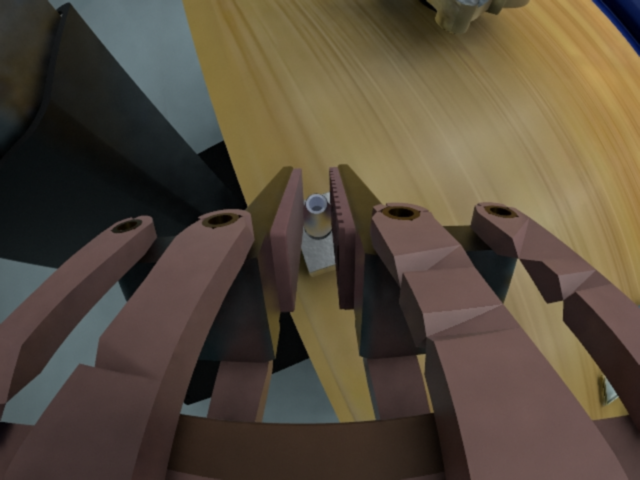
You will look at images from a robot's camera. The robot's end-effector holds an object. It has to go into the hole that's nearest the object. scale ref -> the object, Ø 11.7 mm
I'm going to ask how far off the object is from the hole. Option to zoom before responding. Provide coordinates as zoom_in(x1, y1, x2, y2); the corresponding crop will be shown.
zoom_in(270, 160, 370, 260)
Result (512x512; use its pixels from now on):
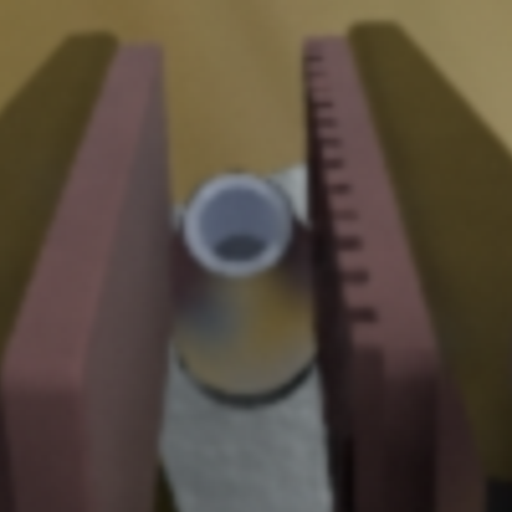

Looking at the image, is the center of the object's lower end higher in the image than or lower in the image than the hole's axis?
lower

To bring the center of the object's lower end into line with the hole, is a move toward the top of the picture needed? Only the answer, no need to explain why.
yes

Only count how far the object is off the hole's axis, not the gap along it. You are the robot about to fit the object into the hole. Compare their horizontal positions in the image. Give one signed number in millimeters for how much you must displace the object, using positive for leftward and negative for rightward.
+1 mm

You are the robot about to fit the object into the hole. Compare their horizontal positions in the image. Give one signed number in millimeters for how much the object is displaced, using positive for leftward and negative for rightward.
-1 mm

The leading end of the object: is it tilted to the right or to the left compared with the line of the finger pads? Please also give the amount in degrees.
0°
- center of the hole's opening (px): (247, 336)
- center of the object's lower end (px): (246, 322)
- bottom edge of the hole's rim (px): (247, 409)
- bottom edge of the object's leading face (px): (246, 395)
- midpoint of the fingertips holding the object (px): (237, 176)
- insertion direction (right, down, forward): [0.03, 0.19, 0.98]
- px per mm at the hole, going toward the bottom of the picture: 10.5
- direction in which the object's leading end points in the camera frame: [0.02, 0.19, 0.98]

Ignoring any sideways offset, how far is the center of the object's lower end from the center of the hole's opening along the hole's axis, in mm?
Hard to tell from nearly end-on: probably 10 to 25 mm. A side view would help.
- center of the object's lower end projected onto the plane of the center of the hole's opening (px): (255, 377)
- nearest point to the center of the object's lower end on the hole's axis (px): (237, 275)
